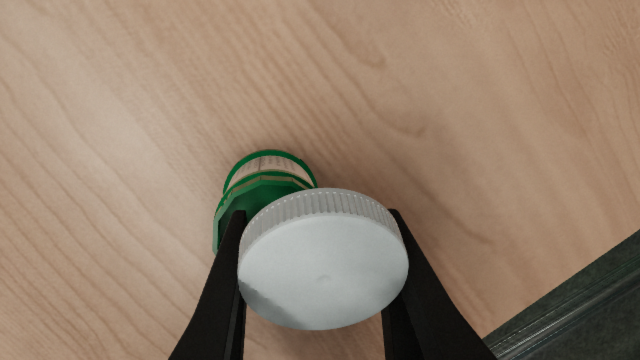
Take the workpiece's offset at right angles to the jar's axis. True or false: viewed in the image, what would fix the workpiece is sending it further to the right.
False
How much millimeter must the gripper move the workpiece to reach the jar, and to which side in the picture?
12.2 mm to the left
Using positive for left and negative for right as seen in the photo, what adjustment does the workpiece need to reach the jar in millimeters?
+12.2 mm
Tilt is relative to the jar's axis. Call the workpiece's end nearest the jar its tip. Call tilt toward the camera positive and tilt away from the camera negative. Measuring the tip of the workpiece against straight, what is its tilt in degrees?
+22.5°
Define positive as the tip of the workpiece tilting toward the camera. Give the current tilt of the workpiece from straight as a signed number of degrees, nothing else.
22.5
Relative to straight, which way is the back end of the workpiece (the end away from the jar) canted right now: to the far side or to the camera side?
Far side
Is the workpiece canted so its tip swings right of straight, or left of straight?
Right
